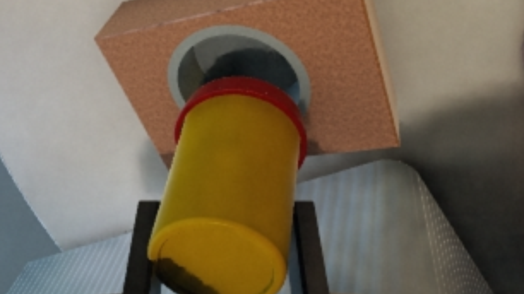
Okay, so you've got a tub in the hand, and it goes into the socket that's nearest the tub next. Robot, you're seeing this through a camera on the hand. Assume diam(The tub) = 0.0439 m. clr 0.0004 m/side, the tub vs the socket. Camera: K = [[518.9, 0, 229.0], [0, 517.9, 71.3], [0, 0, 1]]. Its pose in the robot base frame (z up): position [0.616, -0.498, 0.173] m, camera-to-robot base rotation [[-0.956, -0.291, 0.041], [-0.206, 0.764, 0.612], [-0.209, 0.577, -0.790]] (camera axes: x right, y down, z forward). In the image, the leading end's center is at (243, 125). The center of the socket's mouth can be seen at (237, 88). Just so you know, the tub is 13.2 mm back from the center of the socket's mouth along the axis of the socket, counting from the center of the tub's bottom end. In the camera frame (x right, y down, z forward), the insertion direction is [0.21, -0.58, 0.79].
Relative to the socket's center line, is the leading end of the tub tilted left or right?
Left
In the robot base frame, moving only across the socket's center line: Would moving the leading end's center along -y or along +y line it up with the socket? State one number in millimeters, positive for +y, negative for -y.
-4.4
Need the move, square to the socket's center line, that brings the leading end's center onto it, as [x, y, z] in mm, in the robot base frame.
[5.8, -4.4, 0.0]
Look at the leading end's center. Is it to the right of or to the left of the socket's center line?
Right
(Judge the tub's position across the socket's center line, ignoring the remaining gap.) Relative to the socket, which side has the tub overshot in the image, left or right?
Right
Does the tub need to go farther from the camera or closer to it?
Closer to the camera, by 4.4 mm.
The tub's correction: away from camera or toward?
Toward the camera.
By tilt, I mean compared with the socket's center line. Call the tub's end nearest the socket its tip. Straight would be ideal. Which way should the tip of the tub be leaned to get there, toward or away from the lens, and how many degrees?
Toward the lens, 3°
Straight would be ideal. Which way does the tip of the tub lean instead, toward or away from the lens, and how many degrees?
Away from the lens, 3°
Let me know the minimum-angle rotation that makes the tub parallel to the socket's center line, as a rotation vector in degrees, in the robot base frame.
[-3, 3, 0]
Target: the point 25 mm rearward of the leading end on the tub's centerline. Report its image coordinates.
(232, 178)
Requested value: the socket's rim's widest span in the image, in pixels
125
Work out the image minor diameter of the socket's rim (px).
96
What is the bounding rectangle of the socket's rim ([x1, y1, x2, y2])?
[177, 34, 299, 134]
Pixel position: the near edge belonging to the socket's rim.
(252, 37)
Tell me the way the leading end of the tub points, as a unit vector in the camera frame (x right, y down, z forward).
[0.15, -0.55, 0.82]
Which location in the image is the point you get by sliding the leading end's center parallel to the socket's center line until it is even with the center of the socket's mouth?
(250, 101)
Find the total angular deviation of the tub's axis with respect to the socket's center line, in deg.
4
